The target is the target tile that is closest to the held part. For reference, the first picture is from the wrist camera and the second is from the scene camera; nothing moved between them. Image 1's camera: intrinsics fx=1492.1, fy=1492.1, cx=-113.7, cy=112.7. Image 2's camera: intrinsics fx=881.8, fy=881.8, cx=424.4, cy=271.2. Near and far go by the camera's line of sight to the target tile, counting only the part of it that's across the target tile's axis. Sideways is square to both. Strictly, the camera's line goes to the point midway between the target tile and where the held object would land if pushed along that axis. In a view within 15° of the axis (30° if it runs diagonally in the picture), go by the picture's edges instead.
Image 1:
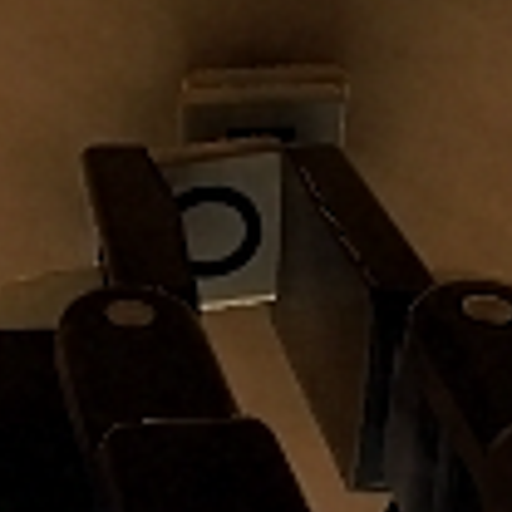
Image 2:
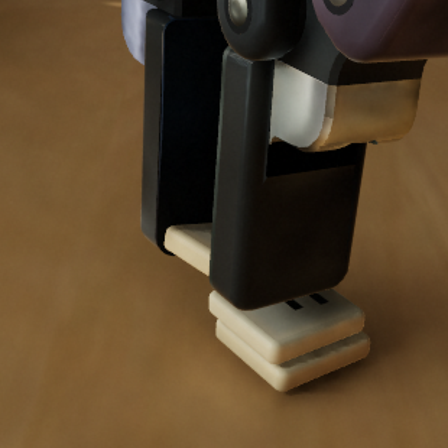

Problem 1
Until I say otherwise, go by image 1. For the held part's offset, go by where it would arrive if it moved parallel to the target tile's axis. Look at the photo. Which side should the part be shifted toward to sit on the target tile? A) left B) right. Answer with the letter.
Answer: B
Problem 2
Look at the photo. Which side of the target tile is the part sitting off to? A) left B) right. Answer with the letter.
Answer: A
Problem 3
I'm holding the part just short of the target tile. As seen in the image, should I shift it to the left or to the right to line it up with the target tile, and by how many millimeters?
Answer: To the right, 8.4 mm
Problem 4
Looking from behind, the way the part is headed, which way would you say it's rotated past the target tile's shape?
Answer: Counterclockwise.
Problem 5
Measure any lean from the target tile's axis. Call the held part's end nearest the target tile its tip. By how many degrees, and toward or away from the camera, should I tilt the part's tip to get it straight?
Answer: 9 degrees, toward the camera.
